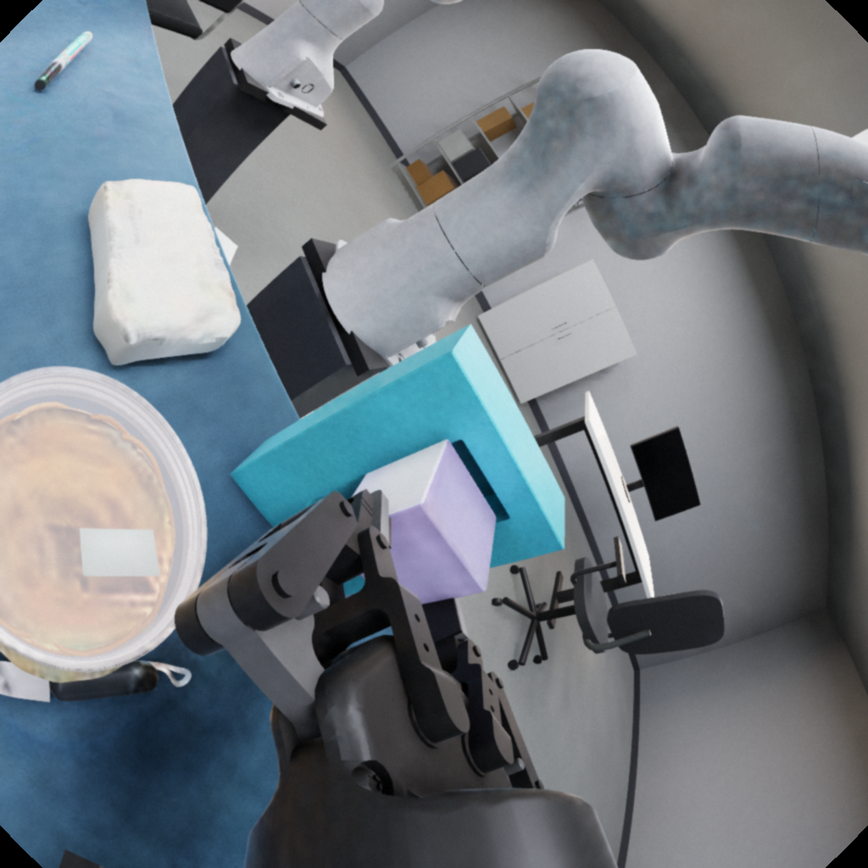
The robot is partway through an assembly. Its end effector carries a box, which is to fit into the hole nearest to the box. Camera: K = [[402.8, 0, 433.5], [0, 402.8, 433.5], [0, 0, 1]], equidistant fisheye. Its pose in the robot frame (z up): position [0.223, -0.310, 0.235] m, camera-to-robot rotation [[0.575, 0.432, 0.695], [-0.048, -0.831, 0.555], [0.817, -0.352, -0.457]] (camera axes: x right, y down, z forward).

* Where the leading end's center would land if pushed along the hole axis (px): (432, 492)
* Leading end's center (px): (431, 495)
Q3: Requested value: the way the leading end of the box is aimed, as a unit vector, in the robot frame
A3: [0.52, 0.86, -0.05]
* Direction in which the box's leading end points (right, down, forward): [0.21, -0.47, 0.86]
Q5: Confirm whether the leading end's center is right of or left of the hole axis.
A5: Left
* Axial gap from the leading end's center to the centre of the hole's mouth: 2 mm
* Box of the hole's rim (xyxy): [378, 438, 510, 541]
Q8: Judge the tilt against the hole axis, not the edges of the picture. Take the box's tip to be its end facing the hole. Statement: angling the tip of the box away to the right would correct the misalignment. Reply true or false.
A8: true
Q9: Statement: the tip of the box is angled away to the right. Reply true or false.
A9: false
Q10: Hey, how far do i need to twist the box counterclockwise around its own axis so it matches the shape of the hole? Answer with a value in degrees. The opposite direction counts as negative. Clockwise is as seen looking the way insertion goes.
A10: 0
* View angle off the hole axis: 41 degrees
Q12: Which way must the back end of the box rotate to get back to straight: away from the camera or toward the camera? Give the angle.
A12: Away from the camera, 2°
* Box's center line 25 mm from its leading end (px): (419, 526)
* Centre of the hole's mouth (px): (444, 495)
